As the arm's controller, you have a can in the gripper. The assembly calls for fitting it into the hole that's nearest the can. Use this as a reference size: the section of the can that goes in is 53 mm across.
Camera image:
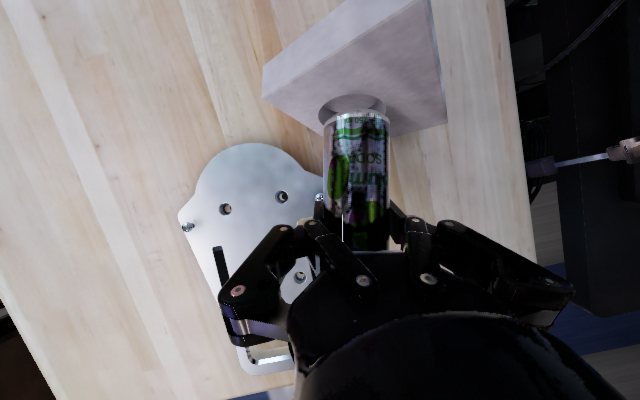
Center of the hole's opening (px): [351, 116]
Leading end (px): [355, 121]
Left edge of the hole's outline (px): [318, 119]
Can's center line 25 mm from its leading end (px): [355, 151]
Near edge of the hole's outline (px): [350, 94]
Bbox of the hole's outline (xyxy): [318, 93, 385, 132]
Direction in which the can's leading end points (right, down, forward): [0.00, -1.00, 0.00]
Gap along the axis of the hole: 4.8 mm
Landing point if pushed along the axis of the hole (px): [355, 115]
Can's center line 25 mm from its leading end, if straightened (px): [356, 150]
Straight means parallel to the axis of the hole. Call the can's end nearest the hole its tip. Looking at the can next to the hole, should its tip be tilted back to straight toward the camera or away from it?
Its tip should be tilted back away from the camera.
